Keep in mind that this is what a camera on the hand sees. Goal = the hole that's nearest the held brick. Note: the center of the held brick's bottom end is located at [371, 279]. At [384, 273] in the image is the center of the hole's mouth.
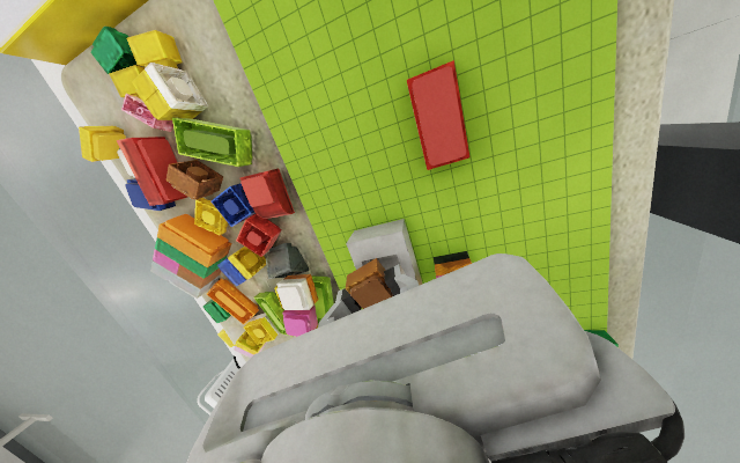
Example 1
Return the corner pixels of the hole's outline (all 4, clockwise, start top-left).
[361, 261], [396, 254], [406, 285], [372, 291]
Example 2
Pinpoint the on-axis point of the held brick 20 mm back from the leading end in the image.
[371, 293]
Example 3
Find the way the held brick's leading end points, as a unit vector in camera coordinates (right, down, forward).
[-0.01, -0.41, 0.91]
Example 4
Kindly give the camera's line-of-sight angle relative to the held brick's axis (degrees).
35.8°
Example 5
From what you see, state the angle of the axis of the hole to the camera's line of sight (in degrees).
34.3°
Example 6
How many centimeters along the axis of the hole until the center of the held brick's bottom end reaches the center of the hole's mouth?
0.72 cm
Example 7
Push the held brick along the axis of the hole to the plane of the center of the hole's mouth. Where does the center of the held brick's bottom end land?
[372, 274]
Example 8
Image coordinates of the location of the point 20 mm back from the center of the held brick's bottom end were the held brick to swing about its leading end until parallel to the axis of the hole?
[367, 293]
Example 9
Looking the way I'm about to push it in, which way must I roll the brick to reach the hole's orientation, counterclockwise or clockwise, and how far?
Clockwise, 15.7°.
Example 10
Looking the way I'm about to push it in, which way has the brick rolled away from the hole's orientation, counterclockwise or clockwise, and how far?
Counterclockwise, 15.7°.
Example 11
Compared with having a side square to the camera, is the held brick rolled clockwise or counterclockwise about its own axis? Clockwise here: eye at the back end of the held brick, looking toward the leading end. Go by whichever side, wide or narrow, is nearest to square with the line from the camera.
Counterclockwise
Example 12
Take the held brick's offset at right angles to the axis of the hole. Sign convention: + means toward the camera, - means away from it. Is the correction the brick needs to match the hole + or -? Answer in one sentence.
The correction is +.
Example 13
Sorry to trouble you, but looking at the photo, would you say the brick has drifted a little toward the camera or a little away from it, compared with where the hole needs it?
away
